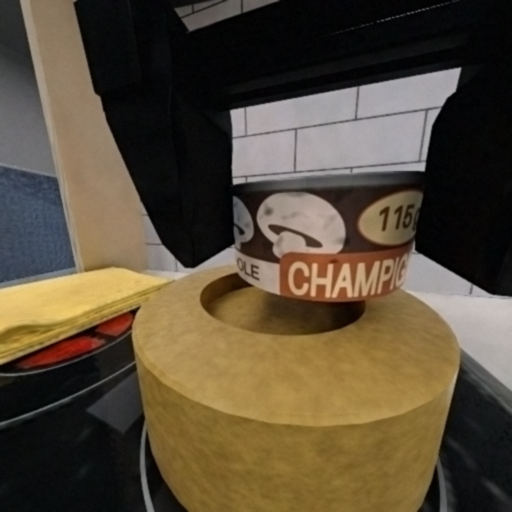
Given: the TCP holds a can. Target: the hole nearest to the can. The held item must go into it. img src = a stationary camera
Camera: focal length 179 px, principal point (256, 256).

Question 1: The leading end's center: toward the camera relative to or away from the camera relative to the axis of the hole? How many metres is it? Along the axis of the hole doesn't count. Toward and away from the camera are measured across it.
away, 0.004 m

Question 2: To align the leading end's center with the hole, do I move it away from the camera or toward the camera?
toward

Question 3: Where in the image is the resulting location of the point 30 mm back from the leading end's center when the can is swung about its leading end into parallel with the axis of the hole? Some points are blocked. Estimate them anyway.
(313, 187)

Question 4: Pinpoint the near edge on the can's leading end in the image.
(318, 302)

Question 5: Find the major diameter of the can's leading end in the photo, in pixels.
170 px

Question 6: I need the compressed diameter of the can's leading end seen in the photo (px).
58 px

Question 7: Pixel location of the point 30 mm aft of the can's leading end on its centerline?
(314, 186)

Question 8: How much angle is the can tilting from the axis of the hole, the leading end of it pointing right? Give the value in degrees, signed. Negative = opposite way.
0

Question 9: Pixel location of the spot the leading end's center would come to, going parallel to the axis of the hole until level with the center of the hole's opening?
(308, 286)

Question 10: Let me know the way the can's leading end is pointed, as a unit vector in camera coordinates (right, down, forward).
[0.04, 0.95, 0.31]

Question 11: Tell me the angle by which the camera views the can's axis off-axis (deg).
70°

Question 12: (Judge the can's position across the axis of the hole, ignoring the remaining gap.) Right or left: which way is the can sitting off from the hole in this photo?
right

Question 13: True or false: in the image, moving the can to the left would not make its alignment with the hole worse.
True

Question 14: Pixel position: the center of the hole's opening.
(278, 288)

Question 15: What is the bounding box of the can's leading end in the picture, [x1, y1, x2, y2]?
[235, 243, 405, 302]

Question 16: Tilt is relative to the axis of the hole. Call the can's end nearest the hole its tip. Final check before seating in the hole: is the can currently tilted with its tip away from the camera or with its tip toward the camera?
It is tilted with its tip 7° away from the camera.

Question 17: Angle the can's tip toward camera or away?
toward

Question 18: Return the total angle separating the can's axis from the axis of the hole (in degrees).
7°
